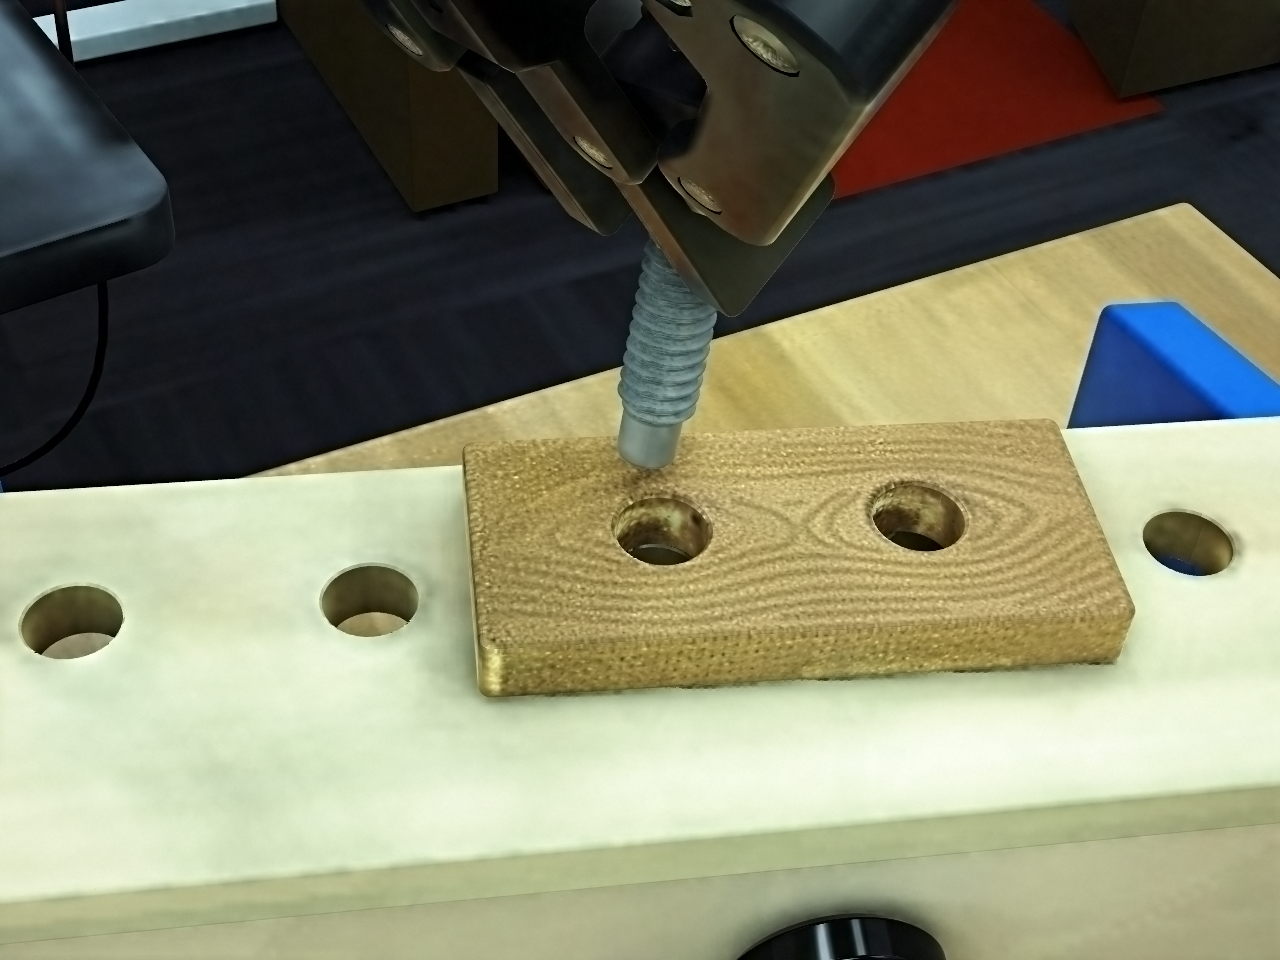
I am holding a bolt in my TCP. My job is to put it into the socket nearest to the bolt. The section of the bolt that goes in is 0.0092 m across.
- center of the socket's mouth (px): (662, 528)
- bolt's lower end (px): (645, 453)
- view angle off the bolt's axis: 56.4 degrees
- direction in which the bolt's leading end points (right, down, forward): [-0.17, 0.81, 0.57]
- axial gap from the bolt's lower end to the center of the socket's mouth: 4.7 mm
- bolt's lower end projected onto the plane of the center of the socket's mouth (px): (643, 477)
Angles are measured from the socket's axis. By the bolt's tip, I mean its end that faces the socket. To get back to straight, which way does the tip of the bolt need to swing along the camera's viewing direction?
Away from the camera
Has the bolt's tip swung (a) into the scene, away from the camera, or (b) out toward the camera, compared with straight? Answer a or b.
b
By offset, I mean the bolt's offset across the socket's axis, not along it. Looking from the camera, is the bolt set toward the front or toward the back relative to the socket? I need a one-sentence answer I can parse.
It is set toward the back.
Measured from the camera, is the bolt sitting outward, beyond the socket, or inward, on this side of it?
Outward
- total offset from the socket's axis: 10.3 mm
